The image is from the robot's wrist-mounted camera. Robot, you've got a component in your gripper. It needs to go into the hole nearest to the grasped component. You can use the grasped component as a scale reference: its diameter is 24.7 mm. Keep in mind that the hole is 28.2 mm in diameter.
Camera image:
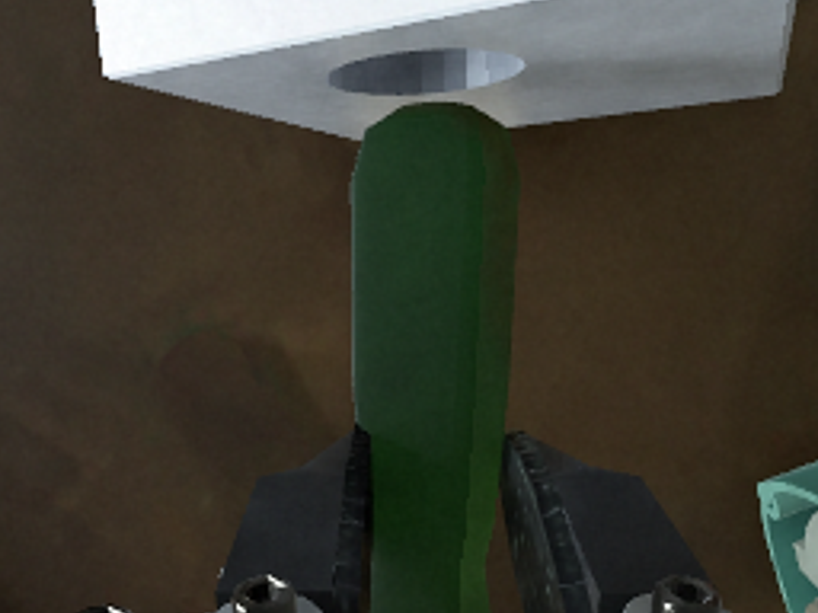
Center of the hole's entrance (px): (424, 74)
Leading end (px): (438, 110)
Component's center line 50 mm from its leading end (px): (425, 450)
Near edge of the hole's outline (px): (422, 49)
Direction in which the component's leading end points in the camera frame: [0.03, -0.98, -0.18]

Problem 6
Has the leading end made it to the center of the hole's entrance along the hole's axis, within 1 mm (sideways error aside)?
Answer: No
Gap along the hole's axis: 4.8 mm
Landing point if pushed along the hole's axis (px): (437, 74)

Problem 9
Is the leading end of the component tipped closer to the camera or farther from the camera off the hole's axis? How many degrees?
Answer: Farther, 3°

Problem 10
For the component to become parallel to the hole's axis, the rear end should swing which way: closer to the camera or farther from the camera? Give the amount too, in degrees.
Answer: Farther, 3°

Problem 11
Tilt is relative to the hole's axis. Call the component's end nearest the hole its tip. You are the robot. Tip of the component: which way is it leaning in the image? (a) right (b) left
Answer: a

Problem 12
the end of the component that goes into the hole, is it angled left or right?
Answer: right
